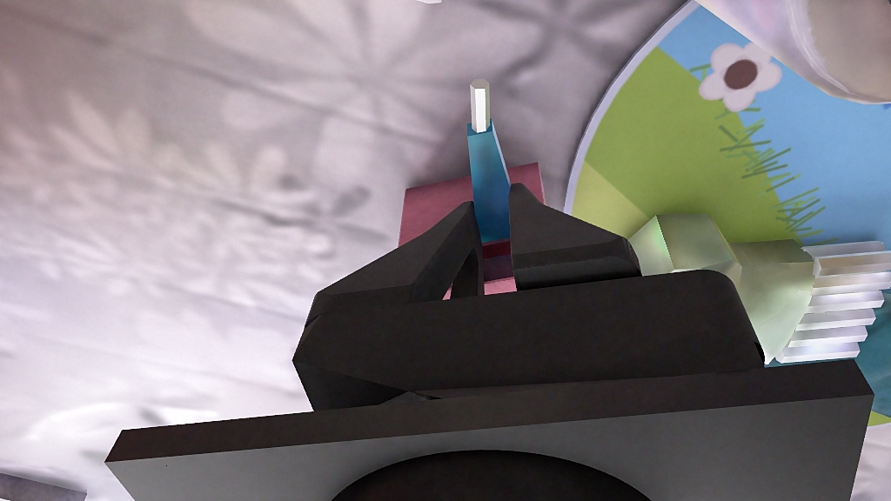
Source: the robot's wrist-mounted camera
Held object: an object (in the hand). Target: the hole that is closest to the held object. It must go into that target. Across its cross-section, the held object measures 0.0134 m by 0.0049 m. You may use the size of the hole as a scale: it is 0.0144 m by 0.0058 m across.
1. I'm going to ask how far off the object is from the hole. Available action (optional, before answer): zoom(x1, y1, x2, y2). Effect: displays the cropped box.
zoom(370, 60, 610, 300)
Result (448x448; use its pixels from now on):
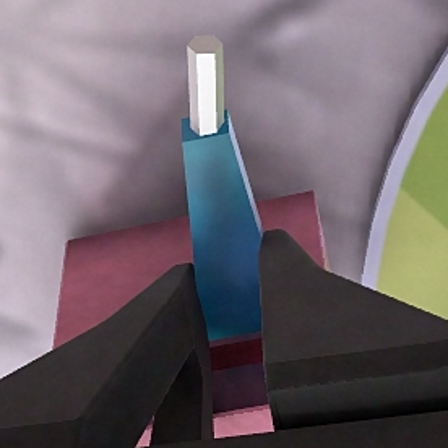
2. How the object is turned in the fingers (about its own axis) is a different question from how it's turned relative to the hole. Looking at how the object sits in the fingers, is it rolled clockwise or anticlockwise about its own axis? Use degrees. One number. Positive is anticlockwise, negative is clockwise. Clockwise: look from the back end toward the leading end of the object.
1
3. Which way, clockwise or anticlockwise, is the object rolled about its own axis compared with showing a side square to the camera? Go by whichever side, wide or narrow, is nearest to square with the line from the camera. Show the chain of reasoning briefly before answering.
Across its leading end, its midline runs from (200, 330) to (287, 320)
Square to the camera, that would run from (201, 333) to (286, 317)
So it's rolled about 5° clockwise
Answer: Clockwise
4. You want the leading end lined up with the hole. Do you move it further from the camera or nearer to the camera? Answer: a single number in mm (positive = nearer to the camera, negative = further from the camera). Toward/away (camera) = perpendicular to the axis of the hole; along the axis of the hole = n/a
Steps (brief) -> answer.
Leading end at (243, 325), hole at (249, 352)
Gap along the axis ≈ 2.3 mm
Pushed straight in, it lands at (246, 336)
Its miss has a component of 15.6 px further from the camera
Scale that way ≈ 4.07 px/mm
Offset = 15.6 / 4.07 = 3.8 mm
Answer: 3.8
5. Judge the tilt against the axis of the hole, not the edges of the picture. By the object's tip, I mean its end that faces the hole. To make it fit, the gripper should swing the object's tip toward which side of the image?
Right
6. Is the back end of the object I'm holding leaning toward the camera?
Yes.
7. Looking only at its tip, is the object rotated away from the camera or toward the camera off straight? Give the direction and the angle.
Away from the camera, 10°
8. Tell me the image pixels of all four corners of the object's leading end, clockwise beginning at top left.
(200, 318), (285, 308), (288, 332), (201, 342)
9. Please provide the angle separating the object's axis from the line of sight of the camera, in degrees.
42
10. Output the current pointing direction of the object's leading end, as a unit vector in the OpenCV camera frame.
[0.18, 0.65, 0.74]
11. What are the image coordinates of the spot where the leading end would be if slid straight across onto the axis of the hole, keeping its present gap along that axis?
(246, 340)
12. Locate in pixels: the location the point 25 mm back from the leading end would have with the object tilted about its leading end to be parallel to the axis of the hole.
(207, 192)
